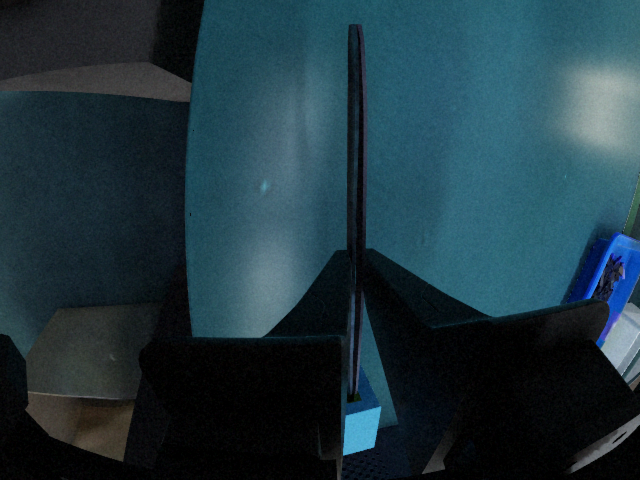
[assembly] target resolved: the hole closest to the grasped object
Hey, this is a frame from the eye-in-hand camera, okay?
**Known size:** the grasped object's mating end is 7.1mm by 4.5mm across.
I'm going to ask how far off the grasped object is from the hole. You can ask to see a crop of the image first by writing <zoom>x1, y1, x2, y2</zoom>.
<zoom>300, 340, 400, 440</zoom>
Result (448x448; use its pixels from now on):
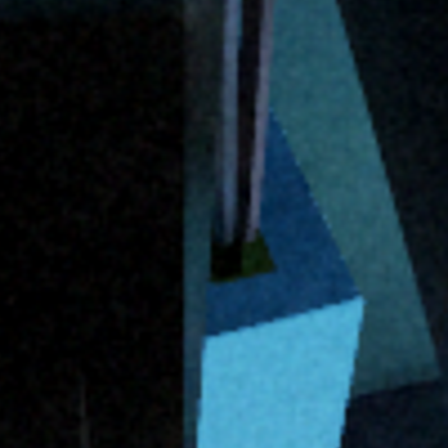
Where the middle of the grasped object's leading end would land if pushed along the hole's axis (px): x=231, y=238
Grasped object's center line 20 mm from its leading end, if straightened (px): x=236, y=108
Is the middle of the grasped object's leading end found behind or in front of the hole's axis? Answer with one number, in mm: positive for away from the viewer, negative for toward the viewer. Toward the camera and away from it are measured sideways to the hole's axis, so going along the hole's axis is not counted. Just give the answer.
0.7
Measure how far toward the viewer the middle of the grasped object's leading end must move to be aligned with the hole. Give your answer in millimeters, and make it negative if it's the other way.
0.7
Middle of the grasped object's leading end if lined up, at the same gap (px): x=229, y=229
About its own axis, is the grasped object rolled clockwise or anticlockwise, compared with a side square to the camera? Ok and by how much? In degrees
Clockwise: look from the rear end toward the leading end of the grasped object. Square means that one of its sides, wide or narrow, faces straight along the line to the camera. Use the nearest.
15.5° anticlockwise
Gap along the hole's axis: 2.5 mm
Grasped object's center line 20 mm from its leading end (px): x=237, y=121
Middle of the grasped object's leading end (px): x=232, y=225
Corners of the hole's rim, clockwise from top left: x=186, y=218, x=245, y=205, x=271, y=266, x=210, y=281
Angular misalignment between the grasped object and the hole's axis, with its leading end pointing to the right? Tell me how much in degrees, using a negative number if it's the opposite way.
-0.4
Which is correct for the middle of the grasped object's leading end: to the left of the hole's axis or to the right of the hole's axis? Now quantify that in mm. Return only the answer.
0.3 mm right
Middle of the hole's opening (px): x=228, y=242
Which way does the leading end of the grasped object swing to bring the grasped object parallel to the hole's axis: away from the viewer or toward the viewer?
Toward
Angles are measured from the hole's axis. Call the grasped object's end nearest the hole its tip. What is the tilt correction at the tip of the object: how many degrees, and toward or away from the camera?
4.9° toward the camera
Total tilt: 4.9°
